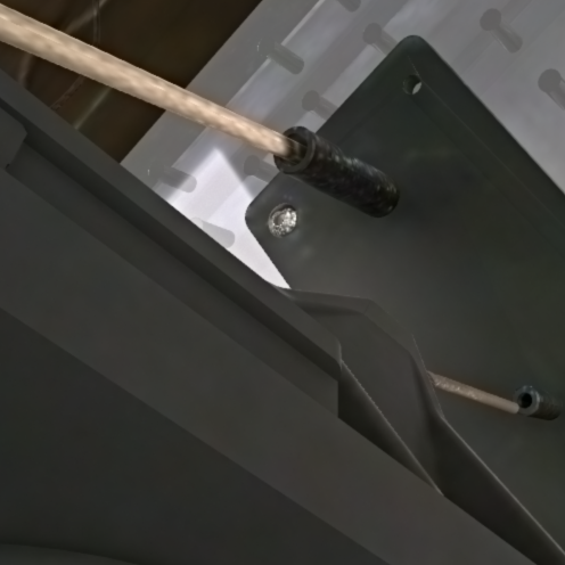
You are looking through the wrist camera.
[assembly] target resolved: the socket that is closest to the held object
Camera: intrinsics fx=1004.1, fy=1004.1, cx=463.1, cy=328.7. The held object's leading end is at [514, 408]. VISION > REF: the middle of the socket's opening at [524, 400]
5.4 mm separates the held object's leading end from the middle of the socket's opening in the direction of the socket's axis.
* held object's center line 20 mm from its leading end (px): [464, 390]
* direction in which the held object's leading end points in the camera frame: [0.52, 0.24, 0.82]
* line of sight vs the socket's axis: 23 deg
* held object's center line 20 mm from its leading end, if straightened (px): [473, 399]
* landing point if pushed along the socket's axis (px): [524, 410]
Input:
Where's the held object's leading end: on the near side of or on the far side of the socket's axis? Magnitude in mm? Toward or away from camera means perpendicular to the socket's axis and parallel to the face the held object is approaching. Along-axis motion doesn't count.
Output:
0.4 mm to the near side
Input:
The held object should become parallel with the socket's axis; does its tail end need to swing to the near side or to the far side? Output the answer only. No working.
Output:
near side
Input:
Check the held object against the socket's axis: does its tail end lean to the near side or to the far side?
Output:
far side
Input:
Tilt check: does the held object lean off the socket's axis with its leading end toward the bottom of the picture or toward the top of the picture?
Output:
down
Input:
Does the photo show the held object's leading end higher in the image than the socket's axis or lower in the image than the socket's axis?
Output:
lower
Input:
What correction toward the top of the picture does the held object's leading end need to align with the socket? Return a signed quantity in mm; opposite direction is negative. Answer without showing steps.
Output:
2.1
